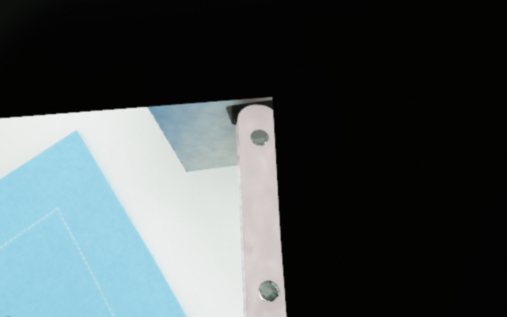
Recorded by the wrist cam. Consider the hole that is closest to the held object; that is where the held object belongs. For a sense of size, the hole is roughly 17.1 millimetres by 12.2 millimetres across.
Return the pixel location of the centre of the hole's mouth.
(255, 112)
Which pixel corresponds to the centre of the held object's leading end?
(256, 109)
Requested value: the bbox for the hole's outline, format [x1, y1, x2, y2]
[225, 98, 284, 125]
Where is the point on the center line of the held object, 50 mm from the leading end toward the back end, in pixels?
(265, 267)
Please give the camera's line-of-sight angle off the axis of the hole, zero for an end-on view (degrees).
59°
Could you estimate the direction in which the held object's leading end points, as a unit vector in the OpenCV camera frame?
[-0.06, -0.86, 0.51]
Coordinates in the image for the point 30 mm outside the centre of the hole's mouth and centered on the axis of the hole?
(262, 200)
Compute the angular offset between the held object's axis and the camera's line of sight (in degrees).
59°
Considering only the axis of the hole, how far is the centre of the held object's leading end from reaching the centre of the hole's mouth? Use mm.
0.3 mm
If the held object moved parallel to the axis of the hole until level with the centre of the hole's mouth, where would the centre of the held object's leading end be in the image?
(256, 109)
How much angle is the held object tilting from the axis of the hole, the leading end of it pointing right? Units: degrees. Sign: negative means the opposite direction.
1
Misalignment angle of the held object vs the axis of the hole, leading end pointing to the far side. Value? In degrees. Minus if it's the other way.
0
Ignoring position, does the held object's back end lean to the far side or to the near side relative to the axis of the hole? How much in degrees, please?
0°
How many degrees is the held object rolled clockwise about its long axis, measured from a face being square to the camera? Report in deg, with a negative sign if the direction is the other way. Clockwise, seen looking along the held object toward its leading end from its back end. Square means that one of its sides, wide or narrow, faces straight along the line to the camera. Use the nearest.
9
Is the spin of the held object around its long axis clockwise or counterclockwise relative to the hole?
Clockwise
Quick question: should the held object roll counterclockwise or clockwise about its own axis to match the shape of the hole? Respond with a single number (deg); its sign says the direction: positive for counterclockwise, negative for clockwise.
16
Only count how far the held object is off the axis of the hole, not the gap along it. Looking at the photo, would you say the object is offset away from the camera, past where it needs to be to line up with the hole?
No
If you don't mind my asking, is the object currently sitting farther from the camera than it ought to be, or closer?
closer
